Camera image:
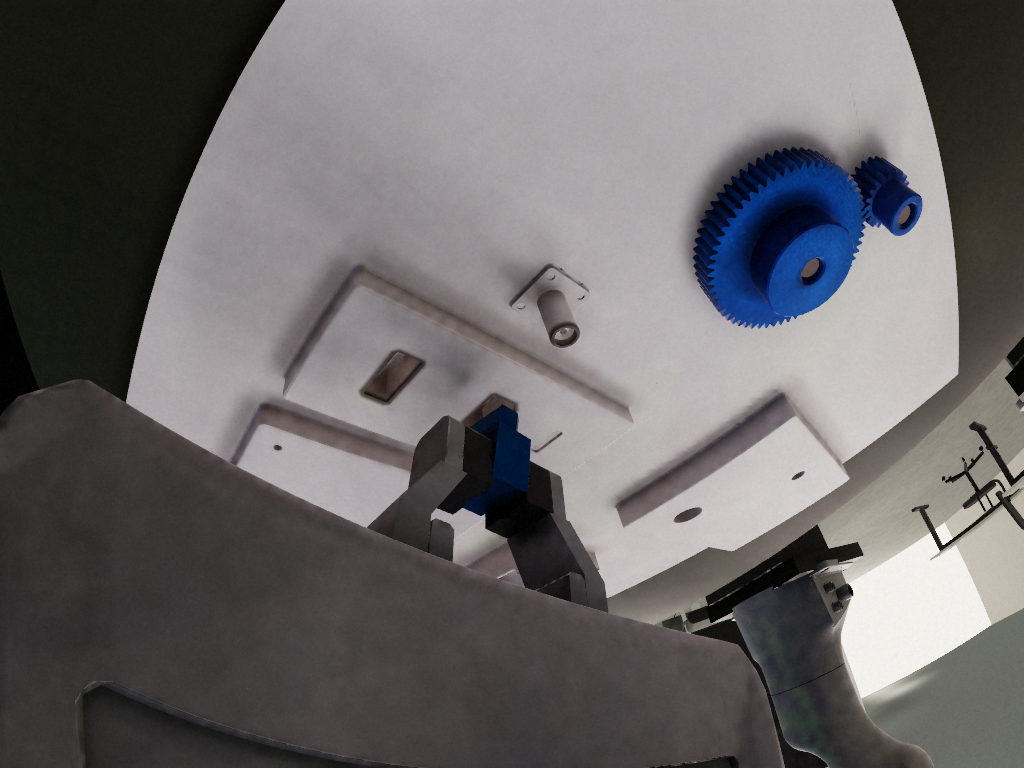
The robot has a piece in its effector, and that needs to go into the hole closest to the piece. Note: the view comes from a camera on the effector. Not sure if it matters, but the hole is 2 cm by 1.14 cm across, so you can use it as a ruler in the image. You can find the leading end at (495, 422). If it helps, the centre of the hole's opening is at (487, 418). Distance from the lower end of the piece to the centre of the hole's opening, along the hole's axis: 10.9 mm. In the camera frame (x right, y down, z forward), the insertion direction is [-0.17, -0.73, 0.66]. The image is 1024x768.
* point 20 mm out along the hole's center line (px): (496, 468)

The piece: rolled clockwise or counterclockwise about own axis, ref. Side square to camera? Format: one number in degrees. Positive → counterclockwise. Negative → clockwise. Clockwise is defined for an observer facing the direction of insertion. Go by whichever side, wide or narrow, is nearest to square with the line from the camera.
-33.9
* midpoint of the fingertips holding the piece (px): (489, 454)
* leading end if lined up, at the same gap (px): (492, 444)
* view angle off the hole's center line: 52.3 degrees
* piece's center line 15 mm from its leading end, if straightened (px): (503, 463)
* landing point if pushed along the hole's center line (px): (490, 395)

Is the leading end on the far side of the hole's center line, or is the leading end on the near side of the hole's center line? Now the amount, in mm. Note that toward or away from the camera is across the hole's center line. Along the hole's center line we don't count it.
11.6 mm to the near side

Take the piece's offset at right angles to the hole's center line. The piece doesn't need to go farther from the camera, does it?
Yes, it does.
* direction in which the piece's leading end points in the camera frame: [0.08, -0.74, 0.66]
